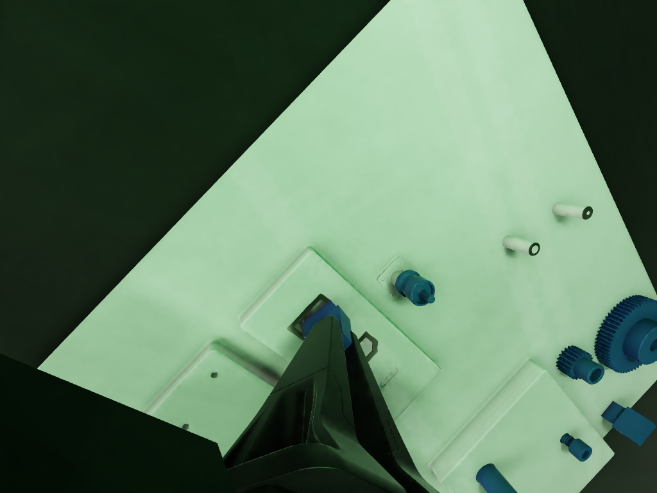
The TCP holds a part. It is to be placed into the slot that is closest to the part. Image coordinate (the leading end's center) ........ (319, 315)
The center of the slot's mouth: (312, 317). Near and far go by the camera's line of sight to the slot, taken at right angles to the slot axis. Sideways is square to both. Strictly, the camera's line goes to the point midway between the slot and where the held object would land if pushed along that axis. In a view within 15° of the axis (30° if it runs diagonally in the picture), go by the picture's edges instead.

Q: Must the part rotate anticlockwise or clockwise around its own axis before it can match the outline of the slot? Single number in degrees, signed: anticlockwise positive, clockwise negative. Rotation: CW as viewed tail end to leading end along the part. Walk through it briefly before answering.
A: Across its leading end, its midline runs from (305, 327) to (333, 303)
Matched to the slot, that would run from (306, 328) to (332, 301)
So it's rolled about 8° clockwise
Answer: 8
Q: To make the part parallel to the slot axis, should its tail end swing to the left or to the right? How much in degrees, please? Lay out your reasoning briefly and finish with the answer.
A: Leading end at (319, 315)
10 mm back along its center line: (325, 326)
If it were straight, that would be at (324, 325)
The difference has a component of 0.5 px to the right
At about 2.16 px/mm, that's 0.5 / 2.16 = 0.2 mm
Its tail end leans asin(0.2 / 10) = 1° that way, so its leading end points to the left
Answer: 1° left
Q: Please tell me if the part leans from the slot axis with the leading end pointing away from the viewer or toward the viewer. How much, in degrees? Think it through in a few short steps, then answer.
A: If it were straight, the part would be seen about 31° from end-on
It's seen about 35° from end-on
Its tail end leans 35 - 31 = 4° away from the viewer, so its leading end points toward the viewer
Answer: 4° toward
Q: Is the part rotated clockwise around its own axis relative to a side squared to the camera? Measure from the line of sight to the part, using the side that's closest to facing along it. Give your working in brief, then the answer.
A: Across its leading end, its midline runs from (305, 327) to (333, 303)
Square to the camera, that would run from (303, 325) to (335, 305)
So it's rolled about 8° anticlockwise
Answer: no
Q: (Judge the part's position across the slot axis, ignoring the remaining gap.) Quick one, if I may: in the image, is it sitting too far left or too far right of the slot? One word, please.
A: right
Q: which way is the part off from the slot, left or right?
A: right
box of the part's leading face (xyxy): [301, 299, 337, 331]
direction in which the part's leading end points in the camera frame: [-0.33, -0.30, 0.90]
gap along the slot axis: 1.8 mm
